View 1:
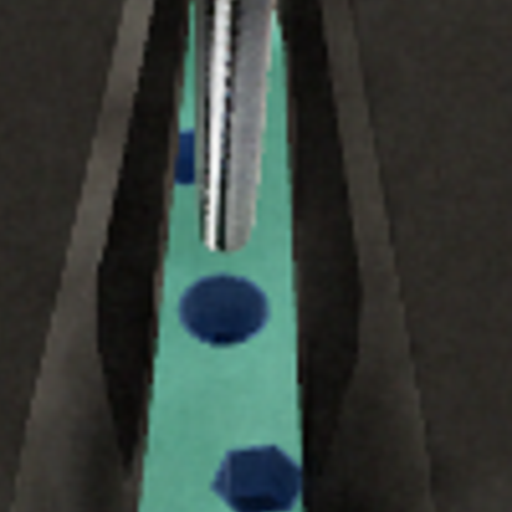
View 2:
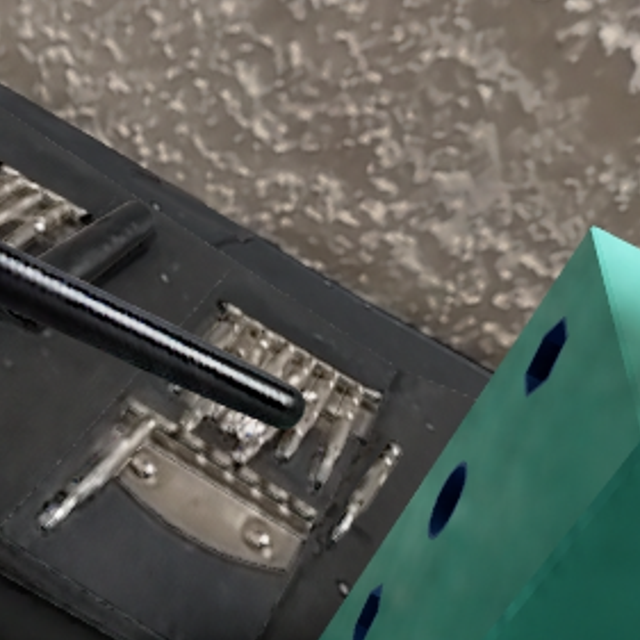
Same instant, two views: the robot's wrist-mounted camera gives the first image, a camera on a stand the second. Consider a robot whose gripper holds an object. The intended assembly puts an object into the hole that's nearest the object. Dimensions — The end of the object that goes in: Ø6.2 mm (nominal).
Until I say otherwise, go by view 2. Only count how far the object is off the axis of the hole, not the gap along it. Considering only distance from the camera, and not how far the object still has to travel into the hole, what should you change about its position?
Move it farther from the camera
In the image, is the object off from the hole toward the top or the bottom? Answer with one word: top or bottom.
top
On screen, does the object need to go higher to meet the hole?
No
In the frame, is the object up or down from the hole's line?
It's up from the line in the frame.
